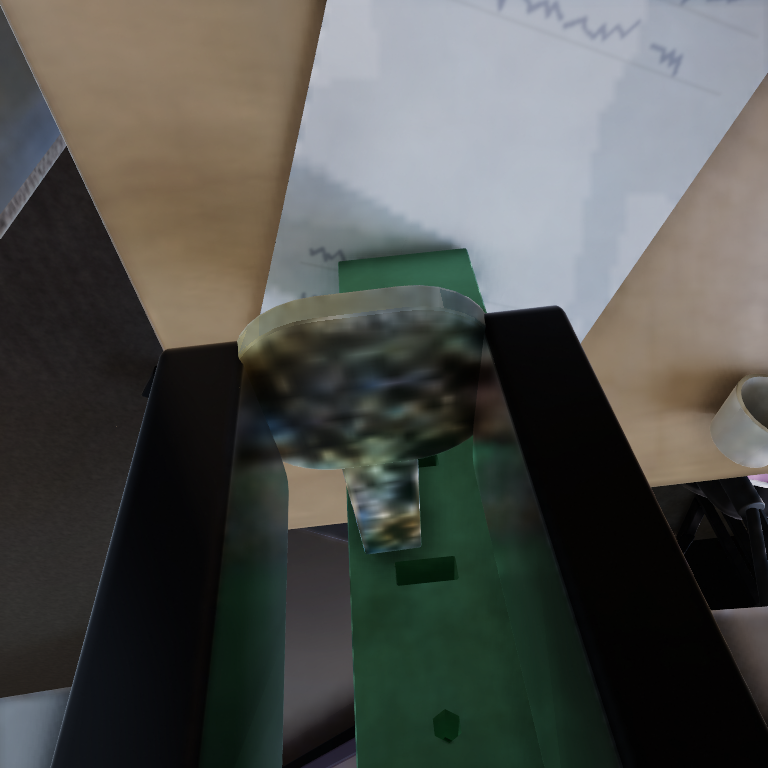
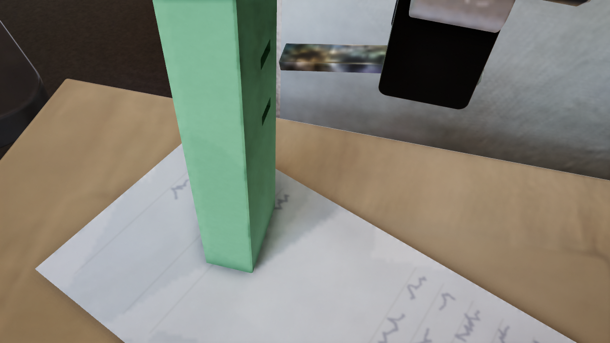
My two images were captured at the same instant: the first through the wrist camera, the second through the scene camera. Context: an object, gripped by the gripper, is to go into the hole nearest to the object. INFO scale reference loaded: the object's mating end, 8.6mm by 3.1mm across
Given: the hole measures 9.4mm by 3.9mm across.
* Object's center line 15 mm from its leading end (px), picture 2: (335,58)
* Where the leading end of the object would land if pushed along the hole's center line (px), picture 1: (393,553)
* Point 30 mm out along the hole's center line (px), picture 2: (375,74)
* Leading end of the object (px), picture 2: (283,56)
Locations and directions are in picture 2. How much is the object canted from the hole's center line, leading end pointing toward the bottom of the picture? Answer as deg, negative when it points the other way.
8
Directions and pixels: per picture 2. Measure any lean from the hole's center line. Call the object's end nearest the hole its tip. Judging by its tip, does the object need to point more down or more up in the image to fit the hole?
up
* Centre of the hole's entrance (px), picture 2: (265,54)
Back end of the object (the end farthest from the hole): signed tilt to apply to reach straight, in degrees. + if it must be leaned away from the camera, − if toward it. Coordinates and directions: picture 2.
7°
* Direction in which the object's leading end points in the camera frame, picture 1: [0.06, 0.56, 0.83]
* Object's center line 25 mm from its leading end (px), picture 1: (382,467)
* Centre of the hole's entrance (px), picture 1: (426,570)
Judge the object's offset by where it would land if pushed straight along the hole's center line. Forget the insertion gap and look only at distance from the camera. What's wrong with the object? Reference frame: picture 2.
Too far from the camera.
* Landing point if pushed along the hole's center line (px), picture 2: (270,54)
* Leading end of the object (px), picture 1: (392,541)
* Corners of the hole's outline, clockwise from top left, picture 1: (394,562), (454,555), (459,579), (396,586)
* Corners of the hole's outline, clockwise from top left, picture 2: (270,38), (270,50), (260,70), (260,58)
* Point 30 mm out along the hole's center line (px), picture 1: (419,445)
